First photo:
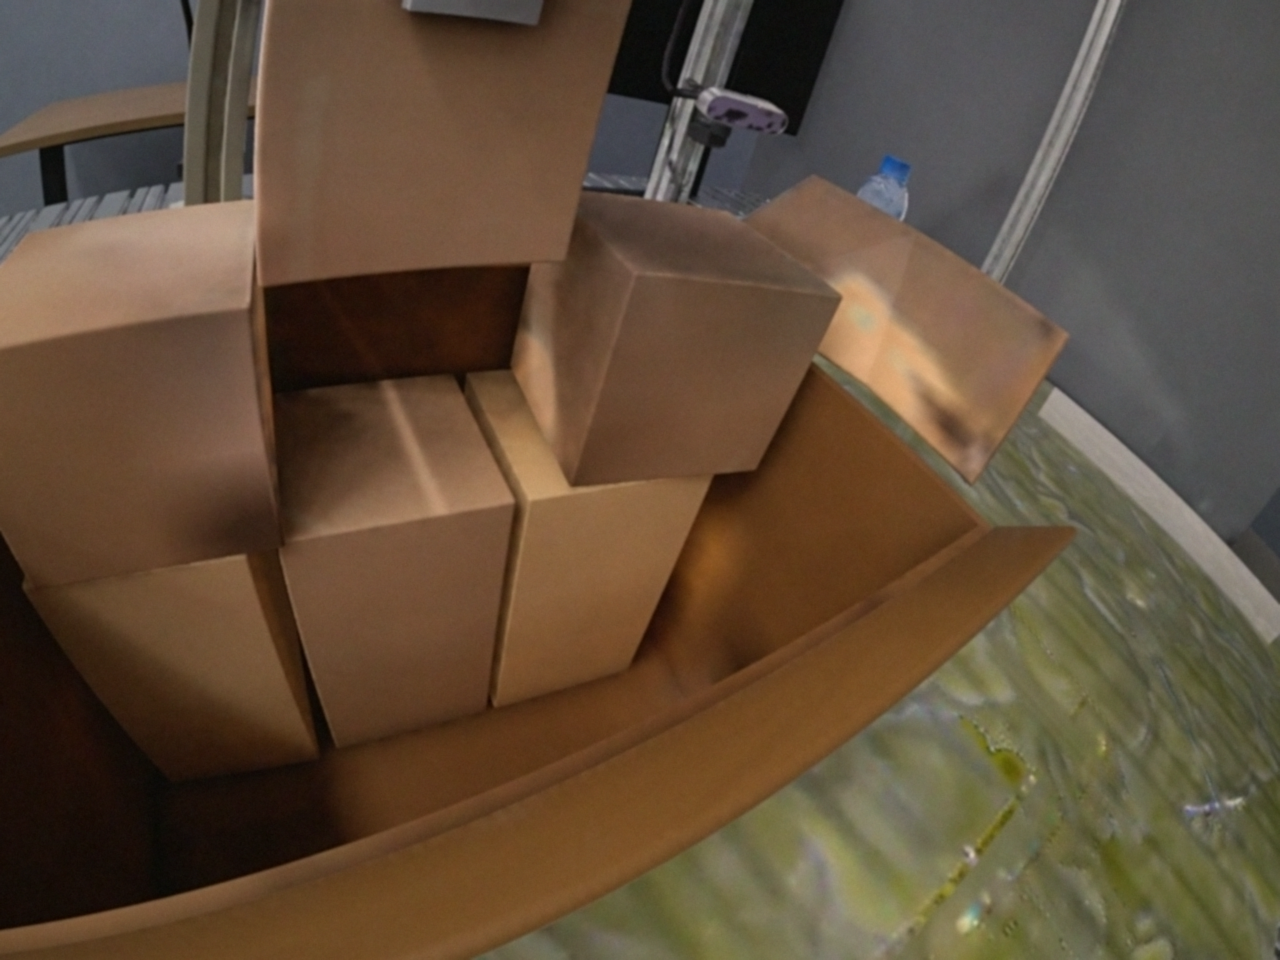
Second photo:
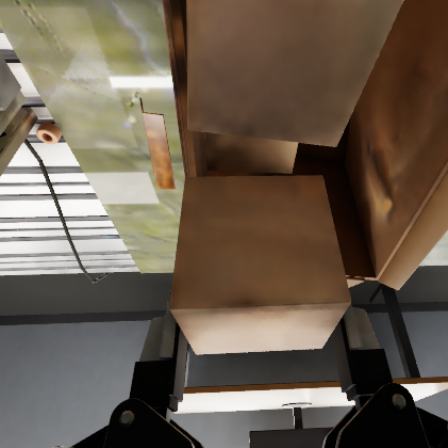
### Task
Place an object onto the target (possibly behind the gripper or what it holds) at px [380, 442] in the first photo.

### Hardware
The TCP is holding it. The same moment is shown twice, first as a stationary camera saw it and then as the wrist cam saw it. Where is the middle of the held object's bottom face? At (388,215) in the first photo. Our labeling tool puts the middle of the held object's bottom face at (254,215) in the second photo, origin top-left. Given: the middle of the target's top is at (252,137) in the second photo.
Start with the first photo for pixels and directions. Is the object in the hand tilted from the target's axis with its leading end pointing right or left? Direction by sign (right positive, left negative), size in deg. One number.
1
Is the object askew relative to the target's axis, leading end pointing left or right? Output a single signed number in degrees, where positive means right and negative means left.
1
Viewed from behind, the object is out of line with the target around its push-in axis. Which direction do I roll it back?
Clockwise
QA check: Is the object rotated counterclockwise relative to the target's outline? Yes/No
Yes
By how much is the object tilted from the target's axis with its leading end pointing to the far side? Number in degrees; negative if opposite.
1
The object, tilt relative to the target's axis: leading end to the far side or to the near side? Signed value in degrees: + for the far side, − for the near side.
1
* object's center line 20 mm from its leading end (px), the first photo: (397,119)
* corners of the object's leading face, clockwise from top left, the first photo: (254,185), (470,174), (567,264), (258,290)
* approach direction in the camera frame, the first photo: [-0.25, 0.74, 0.62]
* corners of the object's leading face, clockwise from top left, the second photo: (184,176), (324,174), (305,244), (201,247)
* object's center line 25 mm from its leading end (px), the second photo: (256,260)
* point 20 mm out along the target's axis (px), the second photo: (253,160)
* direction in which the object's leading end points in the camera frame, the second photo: [-0.06, -0.82, 0.57]
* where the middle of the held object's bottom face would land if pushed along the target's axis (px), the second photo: (252,137)
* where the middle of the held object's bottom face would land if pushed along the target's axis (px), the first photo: (379,442)
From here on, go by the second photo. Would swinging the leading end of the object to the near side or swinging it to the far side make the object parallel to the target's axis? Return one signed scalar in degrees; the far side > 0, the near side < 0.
1
